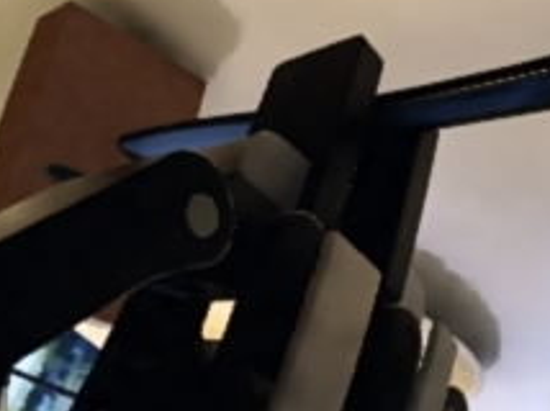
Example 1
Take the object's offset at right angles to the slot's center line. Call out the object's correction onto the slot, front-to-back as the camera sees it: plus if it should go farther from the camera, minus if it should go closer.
-2.5 mm
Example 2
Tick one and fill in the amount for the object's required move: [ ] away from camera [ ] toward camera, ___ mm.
Toward camera, 2.5 mm
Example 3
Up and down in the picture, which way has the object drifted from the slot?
Up
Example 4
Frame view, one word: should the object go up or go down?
down
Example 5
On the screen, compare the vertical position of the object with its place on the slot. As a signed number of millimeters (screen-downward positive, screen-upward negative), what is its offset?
-5.5 mm
